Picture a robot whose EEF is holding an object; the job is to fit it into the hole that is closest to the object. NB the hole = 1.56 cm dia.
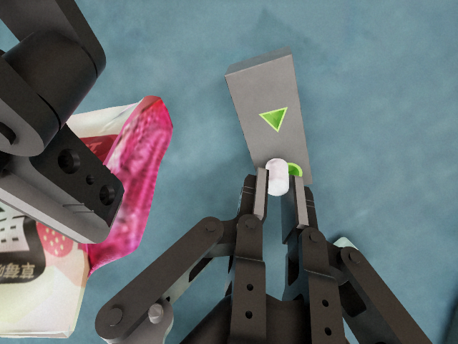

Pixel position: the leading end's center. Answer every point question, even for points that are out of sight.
(276, 166)
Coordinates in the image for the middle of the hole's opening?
(287, 174)
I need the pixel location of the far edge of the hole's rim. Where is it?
(288, 182)
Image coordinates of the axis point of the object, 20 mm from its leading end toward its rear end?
(276, 187)
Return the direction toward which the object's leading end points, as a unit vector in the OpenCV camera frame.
[0.16, -0.67, 0.73]
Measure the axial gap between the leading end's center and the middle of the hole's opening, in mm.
2 mm
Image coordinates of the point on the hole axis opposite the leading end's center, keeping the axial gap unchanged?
(287, 175)
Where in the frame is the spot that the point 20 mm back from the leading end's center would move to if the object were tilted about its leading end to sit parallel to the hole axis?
(277, 185)
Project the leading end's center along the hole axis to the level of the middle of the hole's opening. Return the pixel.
(276, 164)
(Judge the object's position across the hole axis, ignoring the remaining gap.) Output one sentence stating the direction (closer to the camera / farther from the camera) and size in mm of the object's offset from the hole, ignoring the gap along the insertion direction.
The object is 9 mm closer to the camera.
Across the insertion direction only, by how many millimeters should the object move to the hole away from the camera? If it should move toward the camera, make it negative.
+9 mm
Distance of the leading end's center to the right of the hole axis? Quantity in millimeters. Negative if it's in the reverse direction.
-7
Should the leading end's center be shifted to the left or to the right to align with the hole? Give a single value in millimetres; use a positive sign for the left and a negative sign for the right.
-7
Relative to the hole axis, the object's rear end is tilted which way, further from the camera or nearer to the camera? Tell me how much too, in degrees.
further, 3.8°
